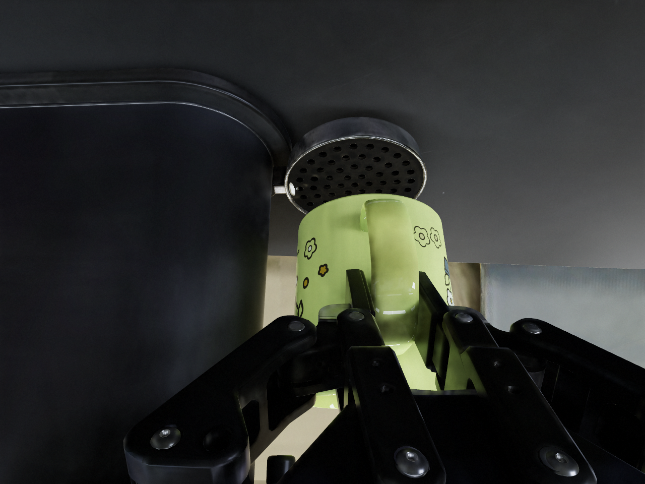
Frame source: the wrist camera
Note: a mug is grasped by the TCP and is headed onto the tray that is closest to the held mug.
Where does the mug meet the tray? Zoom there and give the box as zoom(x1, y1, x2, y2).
zoom(220, 120, 530, 430)
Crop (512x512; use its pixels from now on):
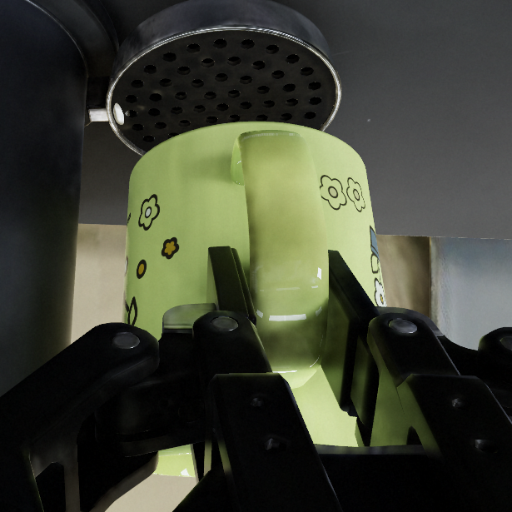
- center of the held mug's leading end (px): (245, 183)
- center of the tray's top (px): (212, 110)
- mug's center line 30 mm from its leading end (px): (248, 261)
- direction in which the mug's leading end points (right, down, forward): [0.01, -0.90, 0.45]
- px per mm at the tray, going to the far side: 1.5
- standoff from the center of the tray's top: 33.3 mm
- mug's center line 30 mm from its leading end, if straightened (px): (251, 260)
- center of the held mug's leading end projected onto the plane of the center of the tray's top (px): (240, 108)
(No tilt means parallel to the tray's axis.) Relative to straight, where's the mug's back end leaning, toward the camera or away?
It's leaning away from the camera.
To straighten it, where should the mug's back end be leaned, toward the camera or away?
It should be leaned toward the camera.
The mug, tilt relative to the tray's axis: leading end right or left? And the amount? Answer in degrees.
right, 1°
